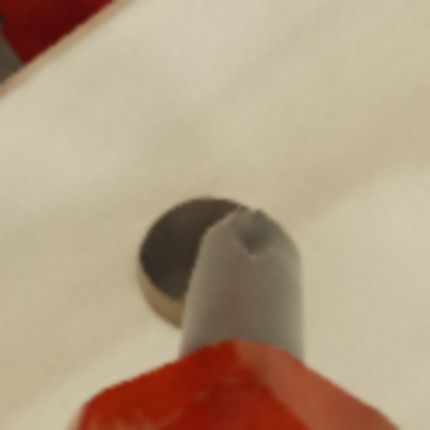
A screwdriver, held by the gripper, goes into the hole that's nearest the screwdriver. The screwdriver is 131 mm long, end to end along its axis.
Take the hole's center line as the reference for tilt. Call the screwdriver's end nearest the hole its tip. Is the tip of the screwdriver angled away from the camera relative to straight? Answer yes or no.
no
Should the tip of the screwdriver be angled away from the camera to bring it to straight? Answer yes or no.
yes
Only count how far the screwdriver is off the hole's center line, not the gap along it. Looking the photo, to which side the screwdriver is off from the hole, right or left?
Right
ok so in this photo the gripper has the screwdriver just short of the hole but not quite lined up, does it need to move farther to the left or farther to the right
farther to the left
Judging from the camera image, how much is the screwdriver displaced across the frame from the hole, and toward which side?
5.0 mm toward the right
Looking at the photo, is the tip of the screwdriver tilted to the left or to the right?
To the right.
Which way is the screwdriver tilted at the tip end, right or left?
Right
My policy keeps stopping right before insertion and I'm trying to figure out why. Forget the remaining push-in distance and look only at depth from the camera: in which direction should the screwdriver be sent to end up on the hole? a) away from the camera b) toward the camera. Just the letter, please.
a
